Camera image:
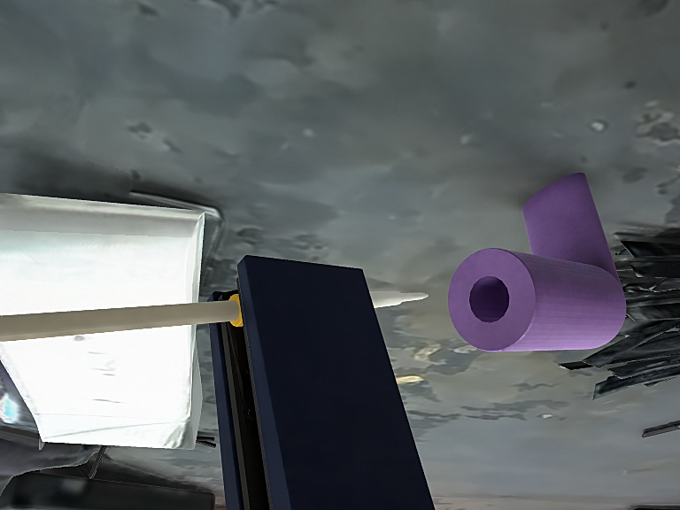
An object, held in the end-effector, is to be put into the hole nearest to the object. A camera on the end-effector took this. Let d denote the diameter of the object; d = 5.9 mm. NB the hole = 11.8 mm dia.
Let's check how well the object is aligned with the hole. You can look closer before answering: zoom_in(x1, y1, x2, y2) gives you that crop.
zoom_in(340, 210, 570, 440)
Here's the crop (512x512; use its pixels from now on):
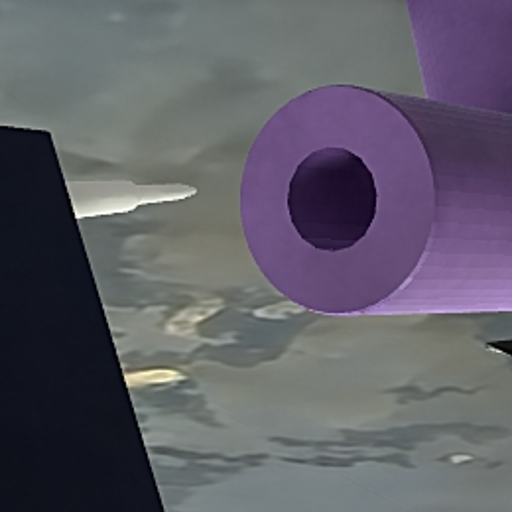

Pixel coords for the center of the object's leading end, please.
(194, 190)

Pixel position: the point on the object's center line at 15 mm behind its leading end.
(92, 198)

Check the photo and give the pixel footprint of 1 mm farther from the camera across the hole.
7.5

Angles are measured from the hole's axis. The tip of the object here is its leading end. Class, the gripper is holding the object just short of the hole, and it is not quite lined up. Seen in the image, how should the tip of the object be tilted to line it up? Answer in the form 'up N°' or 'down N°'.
down 6°

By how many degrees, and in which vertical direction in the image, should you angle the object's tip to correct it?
6° down

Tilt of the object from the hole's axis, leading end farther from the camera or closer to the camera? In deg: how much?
Closer, 3°

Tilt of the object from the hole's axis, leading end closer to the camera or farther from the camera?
Closer

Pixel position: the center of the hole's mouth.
(330, 198)

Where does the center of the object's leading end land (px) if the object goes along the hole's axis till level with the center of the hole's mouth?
(294, 197)

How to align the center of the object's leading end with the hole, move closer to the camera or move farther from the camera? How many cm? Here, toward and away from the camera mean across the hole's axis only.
Closer, 0.49 cm
